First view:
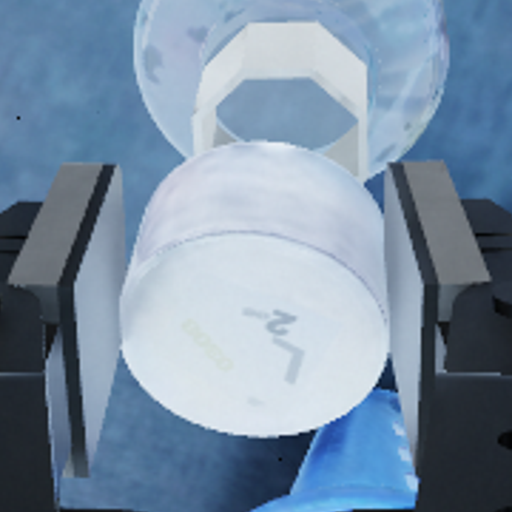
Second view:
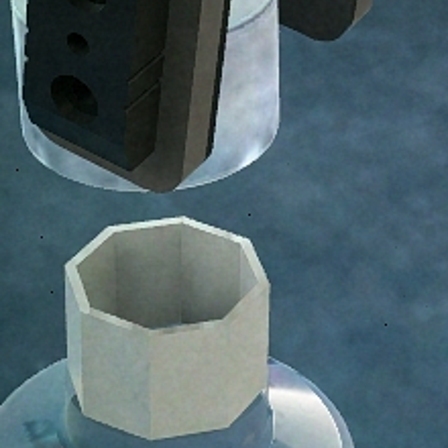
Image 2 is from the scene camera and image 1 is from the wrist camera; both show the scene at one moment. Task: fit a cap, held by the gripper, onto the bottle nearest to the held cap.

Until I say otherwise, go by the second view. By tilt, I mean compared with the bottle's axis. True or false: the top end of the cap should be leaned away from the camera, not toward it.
False
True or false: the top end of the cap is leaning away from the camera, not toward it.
True
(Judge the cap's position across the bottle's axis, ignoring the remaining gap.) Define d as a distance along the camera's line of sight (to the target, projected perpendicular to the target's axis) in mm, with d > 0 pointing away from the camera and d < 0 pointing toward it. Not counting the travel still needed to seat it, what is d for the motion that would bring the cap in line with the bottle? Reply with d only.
-2.6
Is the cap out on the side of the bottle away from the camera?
Yes
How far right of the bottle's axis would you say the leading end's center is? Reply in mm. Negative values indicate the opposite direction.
-2.1
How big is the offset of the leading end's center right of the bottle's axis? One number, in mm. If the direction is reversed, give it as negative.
-2.1
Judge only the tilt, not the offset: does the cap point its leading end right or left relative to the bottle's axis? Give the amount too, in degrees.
Right, 3°
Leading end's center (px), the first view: (265, 242)
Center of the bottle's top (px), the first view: (279, 148)
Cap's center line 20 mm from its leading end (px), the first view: (252, 337)
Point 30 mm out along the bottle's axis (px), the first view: (269, 256)
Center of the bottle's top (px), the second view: (168, 272)
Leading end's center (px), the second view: (152, 131)
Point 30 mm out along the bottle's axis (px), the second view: (169, 84)
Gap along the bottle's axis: 21.2 mm
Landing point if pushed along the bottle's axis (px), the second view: (152, 261)
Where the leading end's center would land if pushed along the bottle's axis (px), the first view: (273, 167)
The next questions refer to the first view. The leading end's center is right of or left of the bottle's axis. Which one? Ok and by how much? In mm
Left, 0.6 mm
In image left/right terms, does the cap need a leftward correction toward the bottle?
No
